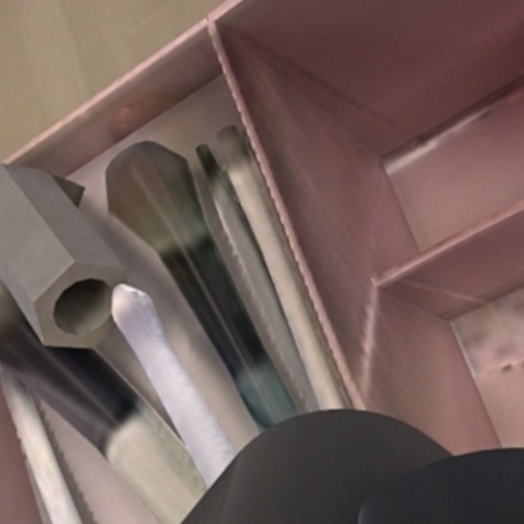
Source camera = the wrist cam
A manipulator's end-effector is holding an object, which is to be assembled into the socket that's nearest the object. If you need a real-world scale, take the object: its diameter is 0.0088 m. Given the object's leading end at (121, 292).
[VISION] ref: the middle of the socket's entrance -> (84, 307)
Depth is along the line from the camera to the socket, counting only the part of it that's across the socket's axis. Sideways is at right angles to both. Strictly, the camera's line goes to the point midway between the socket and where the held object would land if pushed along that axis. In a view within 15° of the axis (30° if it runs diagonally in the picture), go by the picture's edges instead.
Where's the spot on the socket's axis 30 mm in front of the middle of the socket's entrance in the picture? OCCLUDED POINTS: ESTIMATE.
(143, 389)

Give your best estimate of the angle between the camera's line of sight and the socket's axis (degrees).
40°

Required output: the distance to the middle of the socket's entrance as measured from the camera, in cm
20.3 cm

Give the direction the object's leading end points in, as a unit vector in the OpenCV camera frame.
[-0.35, -0.56, 0.75]

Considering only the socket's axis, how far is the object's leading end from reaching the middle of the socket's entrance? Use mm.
3.2 mm

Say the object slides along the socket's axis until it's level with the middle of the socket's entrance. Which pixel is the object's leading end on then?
(115, 284)

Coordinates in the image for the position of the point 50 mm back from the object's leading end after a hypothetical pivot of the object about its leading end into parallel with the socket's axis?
(235, 438)

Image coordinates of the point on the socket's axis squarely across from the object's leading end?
(90, 314)

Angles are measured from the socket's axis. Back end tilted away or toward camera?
toward

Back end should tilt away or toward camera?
away

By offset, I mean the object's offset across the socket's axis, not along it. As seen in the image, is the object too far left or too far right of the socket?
Too far right

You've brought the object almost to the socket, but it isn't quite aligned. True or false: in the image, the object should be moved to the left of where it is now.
True

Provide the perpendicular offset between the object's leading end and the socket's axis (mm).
8.2 mm
